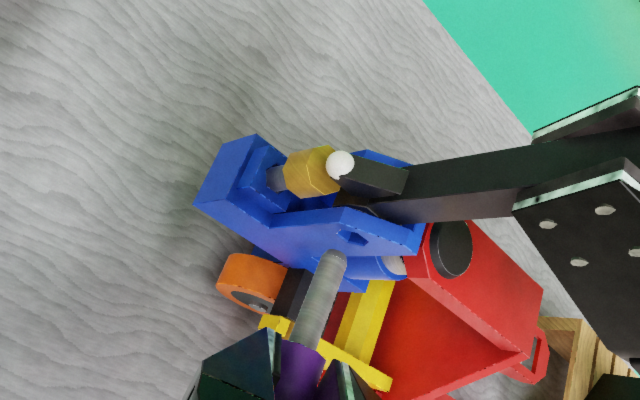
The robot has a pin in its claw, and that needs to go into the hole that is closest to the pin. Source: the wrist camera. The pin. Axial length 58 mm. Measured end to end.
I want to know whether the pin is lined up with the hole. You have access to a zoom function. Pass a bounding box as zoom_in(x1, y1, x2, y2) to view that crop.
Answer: zoom_in(280, 220, 440, 380)
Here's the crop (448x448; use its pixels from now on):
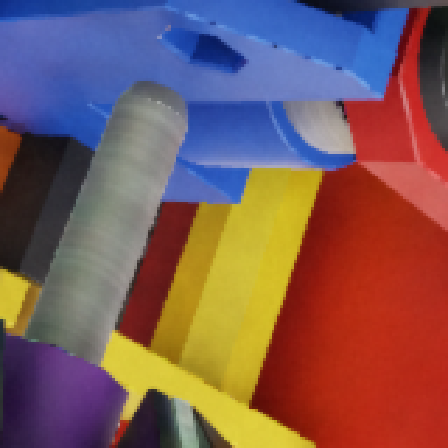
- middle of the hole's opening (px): (202, 49)
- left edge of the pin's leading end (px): (126, 82)
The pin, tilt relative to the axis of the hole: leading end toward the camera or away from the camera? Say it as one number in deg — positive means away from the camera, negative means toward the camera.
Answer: 5
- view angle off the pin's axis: 67°
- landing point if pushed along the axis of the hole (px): (180, 40)
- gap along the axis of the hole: 7 mm
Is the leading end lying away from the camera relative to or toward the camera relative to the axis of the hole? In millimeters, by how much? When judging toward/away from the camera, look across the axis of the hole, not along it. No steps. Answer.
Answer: 0 mm
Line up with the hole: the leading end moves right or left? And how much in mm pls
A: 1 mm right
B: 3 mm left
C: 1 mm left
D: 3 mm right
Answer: D
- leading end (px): (158, 95)
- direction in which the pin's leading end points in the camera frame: [0.34, -0.82, 0.46]
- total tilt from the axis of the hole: 5°
